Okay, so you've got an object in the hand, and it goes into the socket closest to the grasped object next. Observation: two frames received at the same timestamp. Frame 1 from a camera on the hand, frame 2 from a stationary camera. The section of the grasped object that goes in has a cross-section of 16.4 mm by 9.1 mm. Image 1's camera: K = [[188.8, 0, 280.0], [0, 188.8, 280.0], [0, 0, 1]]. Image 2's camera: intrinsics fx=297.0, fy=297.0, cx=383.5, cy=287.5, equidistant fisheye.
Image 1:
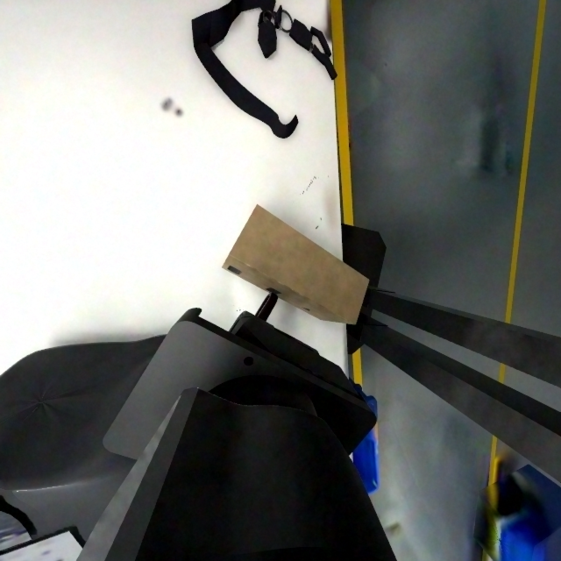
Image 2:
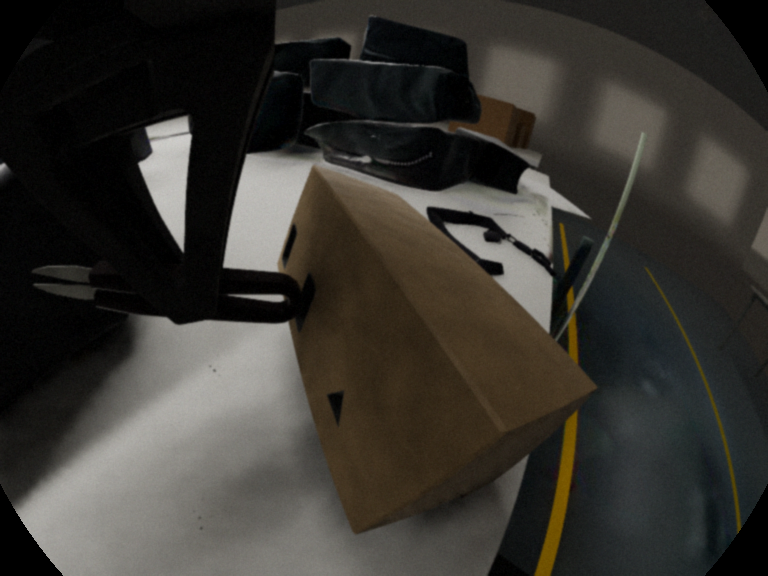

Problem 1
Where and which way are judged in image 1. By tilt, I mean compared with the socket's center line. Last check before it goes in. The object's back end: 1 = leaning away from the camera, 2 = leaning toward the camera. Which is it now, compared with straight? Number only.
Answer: 1

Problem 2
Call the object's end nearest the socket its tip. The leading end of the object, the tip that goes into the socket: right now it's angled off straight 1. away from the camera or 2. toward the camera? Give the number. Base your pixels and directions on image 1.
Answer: 2

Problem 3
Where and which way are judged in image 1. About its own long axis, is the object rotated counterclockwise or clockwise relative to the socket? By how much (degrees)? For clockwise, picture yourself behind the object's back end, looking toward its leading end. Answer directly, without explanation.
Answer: 1° counterclockwise

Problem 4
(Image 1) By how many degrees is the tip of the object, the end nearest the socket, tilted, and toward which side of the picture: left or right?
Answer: 6° to the right

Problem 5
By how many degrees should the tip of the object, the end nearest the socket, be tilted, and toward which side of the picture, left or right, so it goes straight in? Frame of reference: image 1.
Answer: 6° to the left

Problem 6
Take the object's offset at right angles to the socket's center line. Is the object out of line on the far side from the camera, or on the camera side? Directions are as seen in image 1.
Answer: On the camera side, 2 mm.

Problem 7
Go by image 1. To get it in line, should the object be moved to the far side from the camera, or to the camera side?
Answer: To the far side from the camera, 2 mm.

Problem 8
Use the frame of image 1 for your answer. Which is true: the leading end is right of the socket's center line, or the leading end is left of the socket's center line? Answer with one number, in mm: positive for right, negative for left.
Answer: 2
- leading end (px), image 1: (274, 293)
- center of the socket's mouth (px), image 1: (273, 291)
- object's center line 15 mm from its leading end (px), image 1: (266, 307)
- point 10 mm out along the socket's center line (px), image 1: (268, 300)
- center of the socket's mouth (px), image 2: (303, 302)
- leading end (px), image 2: (301, 300)
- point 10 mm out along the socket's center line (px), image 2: (276, 298)
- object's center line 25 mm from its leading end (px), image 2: (227, 295)
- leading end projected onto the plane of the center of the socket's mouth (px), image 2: (306, 300)
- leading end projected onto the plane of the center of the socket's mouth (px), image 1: (275, 291)
